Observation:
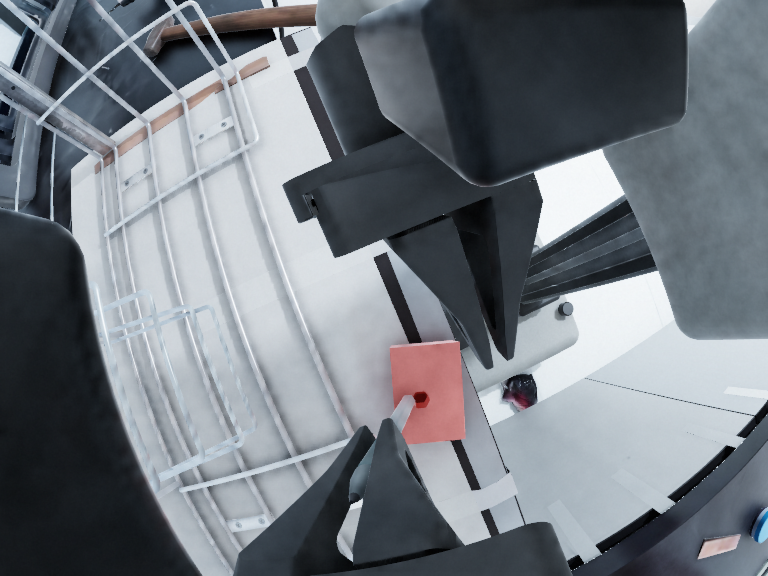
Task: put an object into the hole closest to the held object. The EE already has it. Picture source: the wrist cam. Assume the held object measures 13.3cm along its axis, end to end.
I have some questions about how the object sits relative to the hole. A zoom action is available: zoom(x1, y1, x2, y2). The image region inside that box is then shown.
zoom(370, 350, 470, 450)
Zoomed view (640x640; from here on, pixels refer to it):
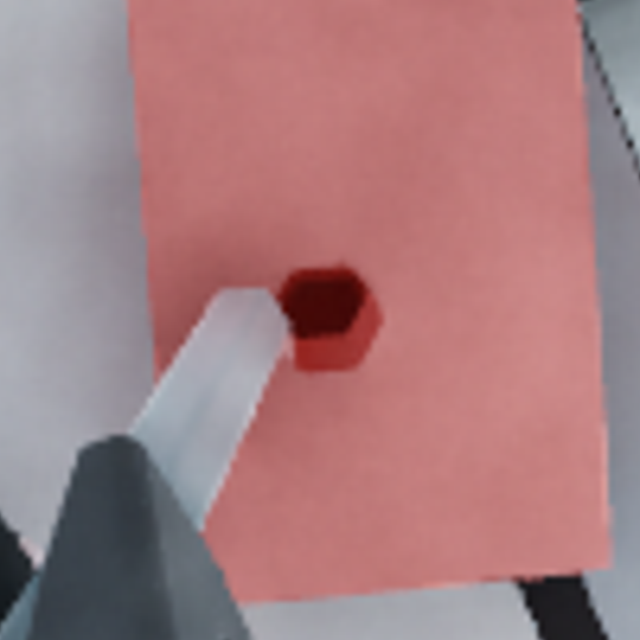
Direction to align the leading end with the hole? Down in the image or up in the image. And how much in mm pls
Down, 0.3 mm
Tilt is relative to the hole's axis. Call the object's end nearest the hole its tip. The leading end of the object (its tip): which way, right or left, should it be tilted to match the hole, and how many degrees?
Left, 7°
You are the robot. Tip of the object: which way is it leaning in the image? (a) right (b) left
a
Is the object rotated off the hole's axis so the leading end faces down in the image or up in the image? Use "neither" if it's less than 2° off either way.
neither
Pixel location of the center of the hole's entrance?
(325, 319)
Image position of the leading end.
(245, 327)
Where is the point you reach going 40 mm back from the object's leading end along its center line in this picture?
(190, 430)
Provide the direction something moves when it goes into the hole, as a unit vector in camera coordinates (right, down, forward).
[0.05, 0.12, 0.99]
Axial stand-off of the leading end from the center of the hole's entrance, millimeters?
Hard to tell when looking along the axis: probably 0 to 10 mm. A side view would settle it.
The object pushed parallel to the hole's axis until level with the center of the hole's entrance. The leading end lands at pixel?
(244, 317)
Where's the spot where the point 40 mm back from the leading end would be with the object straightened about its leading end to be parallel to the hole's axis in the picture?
(253, 425)
